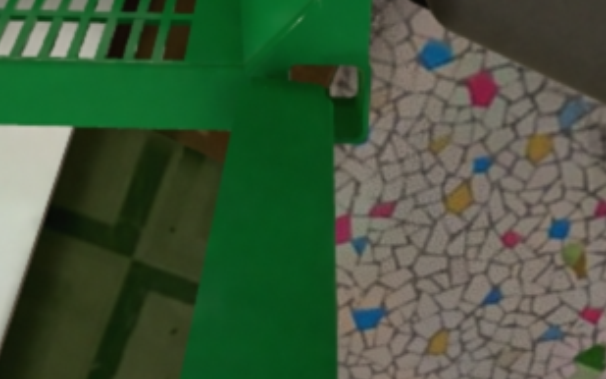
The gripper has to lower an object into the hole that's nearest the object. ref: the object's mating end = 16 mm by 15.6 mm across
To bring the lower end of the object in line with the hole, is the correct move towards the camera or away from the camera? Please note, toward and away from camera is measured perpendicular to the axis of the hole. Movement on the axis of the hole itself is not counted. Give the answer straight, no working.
Towards
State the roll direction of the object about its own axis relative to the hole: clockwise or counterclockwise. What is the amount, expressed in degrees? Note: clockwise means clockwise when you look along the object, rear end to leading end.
5.4 degrees clockwise
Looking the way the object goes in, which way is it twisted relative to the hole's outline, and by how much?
Clockwise, 5.4°
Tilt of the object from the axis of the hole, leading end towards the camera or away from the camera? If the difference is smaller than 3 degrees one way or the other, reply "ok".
ok
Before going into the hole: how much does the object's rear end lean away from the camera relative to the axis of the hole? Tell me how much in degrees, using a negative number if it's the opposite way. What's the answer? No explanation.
-0.6
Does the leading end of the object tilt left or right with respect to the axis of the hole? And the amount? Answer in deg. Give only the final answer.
0.6 degrees right
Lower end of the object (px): (285, 115)
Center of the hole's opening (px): (325, 102)
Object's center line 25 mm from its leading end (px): (280, 161)
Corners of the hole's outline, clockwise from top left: (288, 64), (365, 66), (361, 138), (287, 136)
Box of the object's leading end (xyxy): [245, 75, 325, 153]
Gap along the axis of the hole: 2.4 mm
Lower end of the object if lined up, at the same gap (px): (325, 106)
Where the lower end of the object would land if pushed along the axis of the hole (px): (285, 111)
